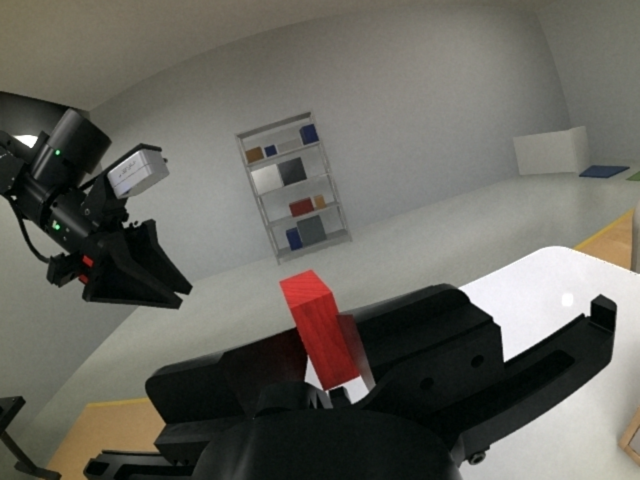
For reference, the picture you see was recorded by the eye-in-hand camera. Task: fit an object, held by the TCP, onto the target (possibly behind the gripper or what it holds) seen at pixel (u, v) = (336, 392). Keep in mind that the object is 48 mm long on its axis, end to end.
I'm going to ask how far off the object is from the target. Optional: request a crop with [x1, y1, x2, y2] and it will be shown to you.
[260, 300, 400, 440]
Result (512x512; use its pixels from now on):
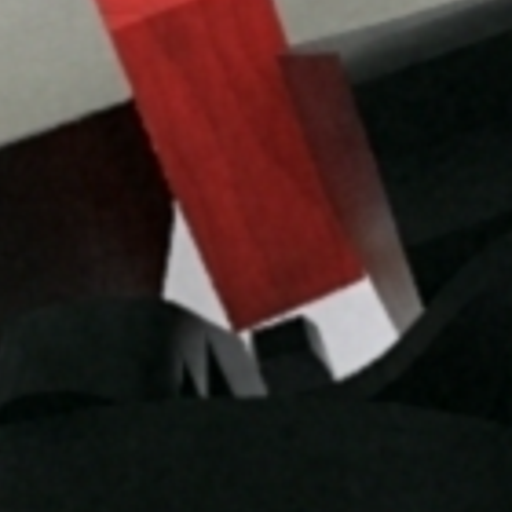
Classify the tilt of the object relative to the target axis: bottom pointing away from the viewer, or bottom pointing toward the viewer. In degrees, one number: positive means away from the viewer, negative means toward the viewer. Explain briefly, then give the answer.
Bottom at (259, 233)
30 mm back along its center line: (196, 65)
If it were straight, that would be at (197, 68)
The difference has a component of 2.9 px away from the viewer
At about 3.43 px/mm, that's 2.9 / 3.43 = 0.8 mm
Its rear end leans asin(0.8 / 30) = 2° that way, so its bottom points toward the viewer
So: -2
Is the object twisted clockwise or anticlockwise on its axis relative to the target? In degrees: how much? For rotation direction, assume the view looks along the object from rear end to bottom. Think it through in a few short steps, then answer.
Across its bottom, its midline runs from (200, 257) to (318, 208)
Matched to the target, that would run from (198, 249) to (322, 216)
So it's rolled about 13° anticlockwise
So: anticlockwise, 13 deg
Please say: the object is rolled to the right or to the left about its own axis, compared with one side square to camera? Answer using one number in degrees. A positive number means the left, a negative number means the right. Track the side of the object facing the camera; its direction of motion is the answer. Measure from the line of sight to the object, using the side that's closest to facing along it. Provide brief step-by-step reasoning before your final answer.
Across its bottom, its midline runs from (200, 257) to (318, 208)
Square to the camera, that would run from (199, 255) to (320, 210)
So it's rolled about 4° to the right
So: -4
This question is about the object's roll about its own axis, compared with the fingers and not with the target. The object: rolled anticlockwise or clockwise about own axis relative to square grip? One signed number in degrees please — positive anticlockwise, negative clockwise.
12
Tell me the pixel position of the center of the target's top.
(280, 337)
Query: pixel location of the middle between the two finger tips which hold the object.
(219, 91)
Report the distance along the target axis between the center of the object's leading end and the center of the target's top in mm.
21.6 mm
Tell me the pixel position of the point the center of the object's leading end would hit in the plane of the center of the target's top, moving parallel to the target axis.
(298, 331)
